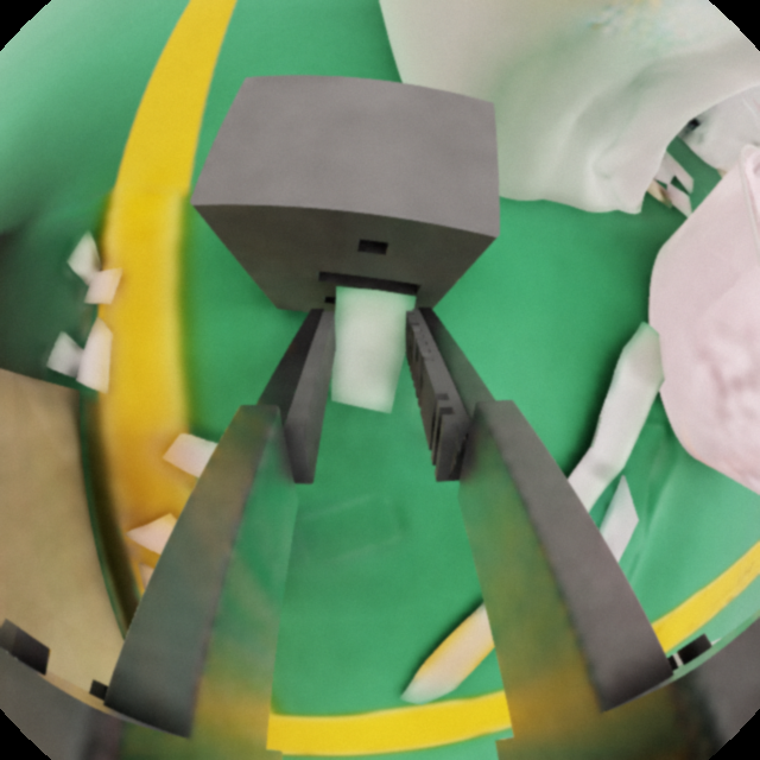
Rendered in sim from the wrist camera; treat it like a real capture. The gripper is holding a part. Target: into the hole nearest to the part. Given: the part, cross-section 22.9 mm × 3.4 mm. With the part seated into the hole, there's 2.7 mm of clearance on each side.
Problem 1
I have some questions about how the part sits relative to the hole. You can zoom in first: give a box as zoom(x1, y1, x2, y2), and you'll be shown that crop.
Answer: zoom(290, 210, 490, 410)
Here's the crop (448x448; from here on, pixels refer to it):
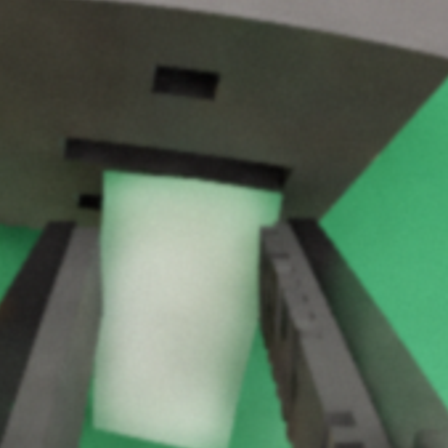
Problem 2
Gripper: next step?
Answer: Tilt the part's rear end 12° nearer to the camera, pivoting on its leading end. Turn it 7° clockwise, as seen from its rear end. Shift the part 2.7 mm to the left and 4.8 mm nearer to the camera. Then slide it straight in.
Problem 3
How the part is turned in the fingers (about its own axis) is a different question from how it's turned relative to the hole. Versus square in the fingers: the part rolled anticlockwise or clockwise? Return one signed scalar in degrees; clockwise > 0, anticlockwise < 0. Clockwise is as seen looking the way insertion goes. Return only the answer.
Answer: -7
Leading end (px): (193, 180)
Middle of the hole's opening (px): (174, 162)
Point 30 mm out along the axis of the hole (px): (142, 408)
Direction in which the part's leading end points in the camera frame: [0.14, -0.98, -0.15]
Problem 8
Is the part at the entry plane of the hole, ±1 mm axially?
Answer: Yes
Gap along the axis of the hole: 0.4 mm
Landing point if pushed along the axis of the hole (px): (194, 177)
